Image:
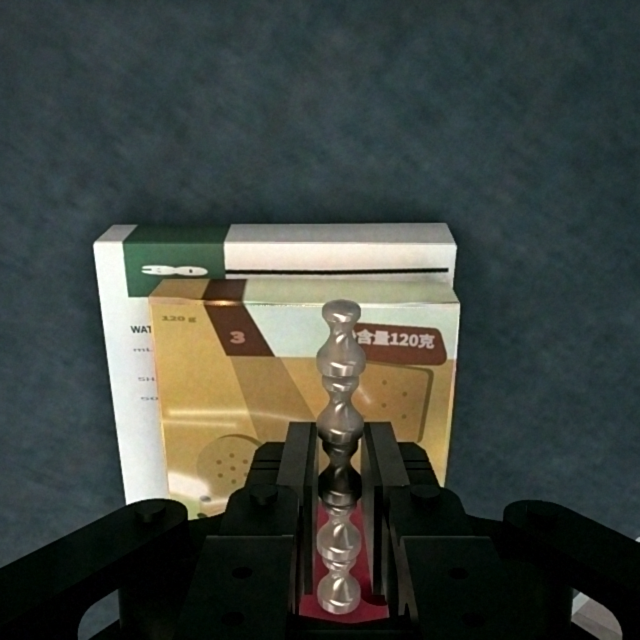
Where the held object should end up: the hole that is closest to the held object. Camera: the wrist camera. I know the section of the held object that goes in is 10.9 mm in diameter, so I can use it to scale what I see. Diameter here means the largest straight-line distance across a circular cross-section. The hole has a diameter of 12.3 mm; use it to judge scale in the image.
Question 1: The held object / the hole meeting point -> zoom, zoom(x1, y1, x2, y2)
zoom(230, 410, 460, 640)
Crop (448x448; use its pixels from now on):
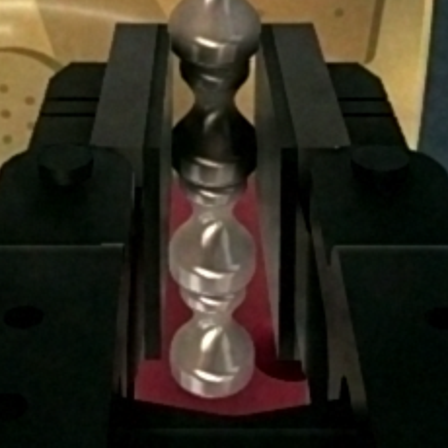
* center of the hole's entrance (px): [290, 347]
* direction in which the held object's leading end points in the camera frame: [0.00, 0.94, 0.35]
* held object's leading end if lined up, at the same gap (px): [292, 311]
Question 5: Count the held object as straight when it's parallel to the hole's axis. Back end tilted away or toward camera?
away
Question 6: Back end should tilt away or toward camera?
toward
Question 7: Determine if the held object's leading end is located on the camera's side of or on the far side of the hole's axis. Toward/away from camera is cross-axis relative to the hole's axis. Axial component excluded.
camera's side
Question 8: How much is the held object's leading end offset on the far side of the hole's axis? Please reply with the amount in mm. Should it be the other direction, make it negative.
-11.2
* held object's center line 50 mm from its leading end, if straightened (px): [215, 42]
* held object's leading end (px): [212, 370]
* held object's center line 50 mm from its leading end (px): [215, 32]
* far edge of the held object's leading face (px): [214, 340]
